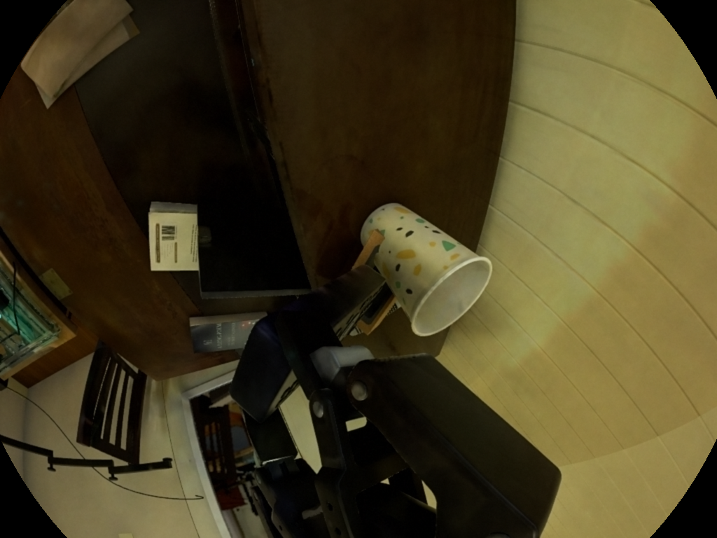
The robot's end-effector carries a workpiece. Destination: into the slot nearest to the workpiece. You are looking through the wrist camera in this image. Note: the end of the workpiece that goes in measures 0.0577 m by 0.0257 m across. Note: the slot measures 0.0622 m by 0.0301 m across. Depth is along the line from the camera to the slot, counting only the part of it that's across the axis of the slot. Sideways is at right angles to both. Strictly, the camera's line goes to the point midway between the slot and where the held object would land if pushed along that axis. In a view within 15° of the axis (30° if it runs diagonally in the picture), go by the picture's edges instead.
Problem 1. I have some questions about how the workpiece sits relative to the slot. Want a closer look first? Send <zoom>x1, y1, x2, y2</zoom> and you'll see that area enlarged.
<zoom>160, 140, 510, 490</zoom>
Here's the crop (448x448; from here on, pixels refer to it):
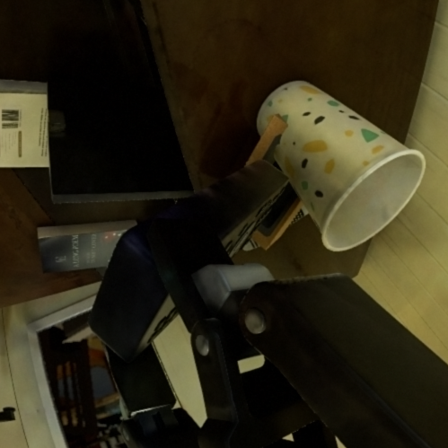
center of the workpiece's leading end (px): [255, 199]
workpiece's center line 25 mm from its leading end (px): [242, 211]
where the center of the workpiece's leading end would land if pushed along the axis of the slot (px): [269, 191]
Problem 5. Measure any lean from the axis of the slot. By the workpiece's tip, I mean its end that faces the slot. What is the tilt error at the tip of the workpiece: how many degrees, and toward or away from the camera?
8° away from the camera
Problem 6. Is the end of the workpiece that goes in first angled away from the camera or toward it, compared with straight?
away
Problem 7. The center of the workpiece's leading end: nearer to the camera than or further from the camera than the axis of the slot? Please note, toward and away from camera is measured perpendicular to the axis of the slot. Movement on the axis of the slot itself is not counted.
further
